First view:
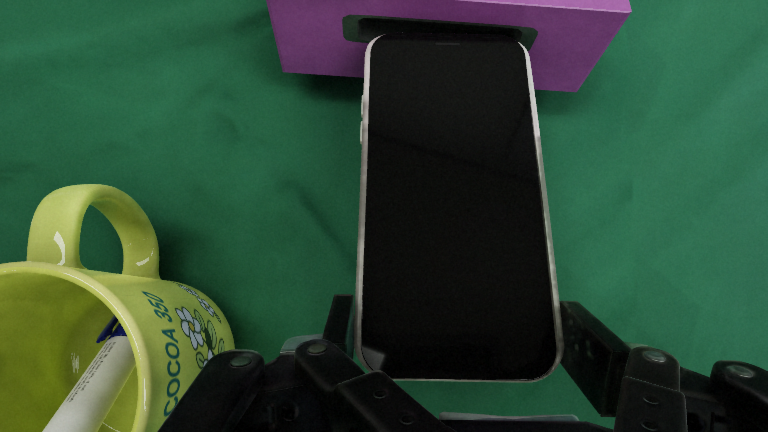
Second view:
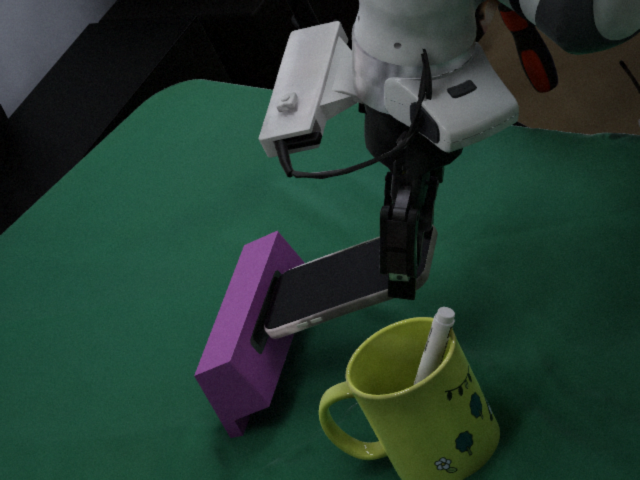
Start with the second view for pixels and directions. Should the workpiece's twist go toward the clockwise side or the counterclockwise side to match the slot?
clockwise
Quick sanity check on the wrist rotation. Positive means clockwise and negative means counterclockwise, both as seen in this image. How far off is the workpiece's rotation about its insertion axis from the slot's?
-2°
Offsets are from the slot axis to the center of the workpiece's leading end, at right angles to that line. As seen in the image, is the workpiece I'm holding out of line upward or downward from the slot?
upward
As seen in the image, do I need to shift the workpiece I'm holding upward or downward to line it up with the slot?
downward
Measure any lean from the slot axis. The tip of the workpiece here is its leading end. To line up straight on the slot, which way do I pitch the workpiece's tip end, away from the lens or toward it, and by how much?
Away from the lens, 4°
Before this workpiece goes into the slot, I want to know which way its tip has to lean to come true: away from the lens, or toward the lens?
Away from the lens
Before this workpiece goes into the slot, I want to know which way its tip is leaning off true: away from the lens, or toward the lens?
Toward the lens
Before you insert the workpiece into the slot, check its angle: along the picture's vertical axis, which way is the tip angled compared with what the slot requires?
Up
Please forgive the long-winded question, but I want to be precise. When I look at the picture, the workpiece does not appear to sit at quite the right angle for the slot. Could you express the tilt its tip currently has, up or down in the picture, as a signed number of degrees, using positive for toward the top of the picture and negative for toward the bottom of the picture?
+3°
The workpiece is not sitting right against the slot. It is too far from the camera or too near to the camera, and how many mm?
Too far from the camera, by 2 mm.
